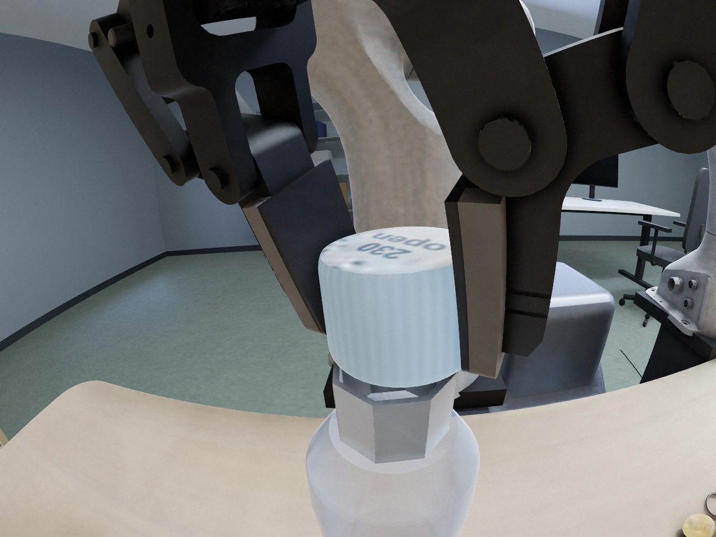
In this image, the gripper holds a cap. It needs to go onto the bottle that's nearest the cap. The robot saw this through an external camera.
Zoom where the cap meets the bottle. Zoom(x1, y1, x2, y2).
zoom(270, 210, 530, 470)
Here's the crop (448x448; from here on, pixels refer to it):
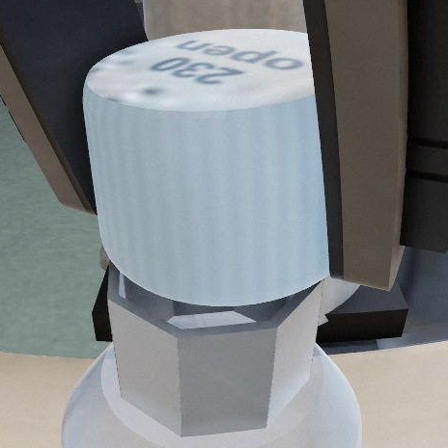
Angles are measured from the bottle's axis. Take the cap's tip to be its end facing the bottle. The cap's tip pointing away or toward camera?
away
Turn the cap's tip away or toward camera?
toward
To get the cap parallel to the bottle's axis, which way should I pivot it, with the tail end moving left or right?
right
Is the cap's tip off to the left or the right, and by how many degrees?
The right, 3°
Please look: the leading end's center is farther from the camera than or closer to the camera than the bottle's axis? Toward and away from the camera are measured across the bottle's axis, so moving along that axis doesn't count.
farther
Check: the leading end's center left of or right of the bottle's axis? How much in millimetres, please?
right, 2.4 mm
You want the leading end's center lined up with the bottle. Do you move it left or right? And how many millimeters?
left, 2.4 mm
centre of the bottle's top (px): (212, 264)
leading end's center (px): (230, 222)
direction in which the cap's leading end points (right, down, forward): [0.11, 0.93, 0.34]
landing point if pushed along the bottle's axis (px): (230, 246)
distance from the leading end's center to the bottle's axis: 4.9 mm
